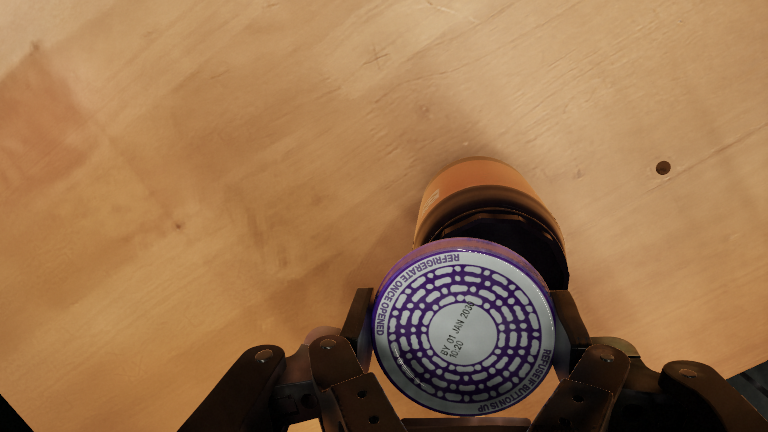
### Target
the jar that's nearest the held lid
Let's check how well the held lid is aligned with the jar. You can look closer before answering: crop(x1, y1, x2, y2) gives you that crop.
crop(240, 82, 590, 432)
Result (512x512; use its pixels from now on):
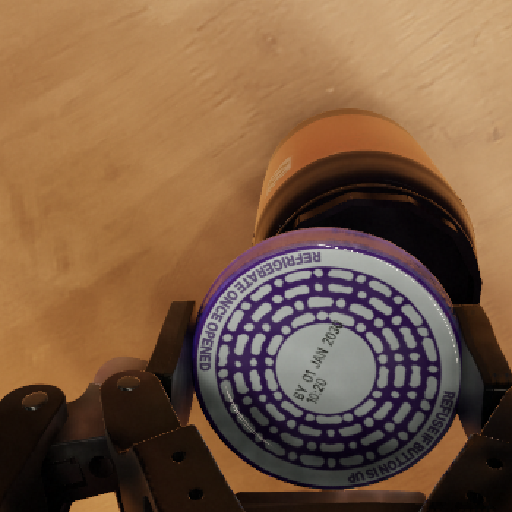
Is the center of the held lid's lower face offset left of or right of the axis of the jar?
Left
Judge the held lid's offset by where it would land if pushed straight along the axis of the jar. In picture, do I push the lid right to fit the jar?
Yes
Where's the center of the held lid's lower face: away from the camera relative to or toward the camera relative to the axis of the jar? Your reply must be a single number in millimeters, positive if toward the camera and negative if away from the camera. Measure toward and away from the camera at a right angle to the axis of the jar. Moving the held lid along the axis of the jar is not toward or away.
-2.8
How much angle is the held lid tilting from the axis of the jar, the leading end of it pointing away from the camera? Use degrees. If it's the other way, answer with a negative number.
1
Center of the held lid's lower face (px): (324, 354)
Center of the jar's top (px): (371, 300)
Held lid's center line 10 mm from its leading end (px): (325, 373)
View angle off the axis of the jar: 24°
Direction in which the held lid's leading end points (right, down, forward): [0.13, -0.25, 0.96]
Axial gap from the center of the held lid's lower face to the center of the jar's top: 23.7 mm
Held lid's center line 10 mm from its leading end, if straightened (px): (325, 373)
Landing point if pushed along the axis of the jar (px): (322, 314)
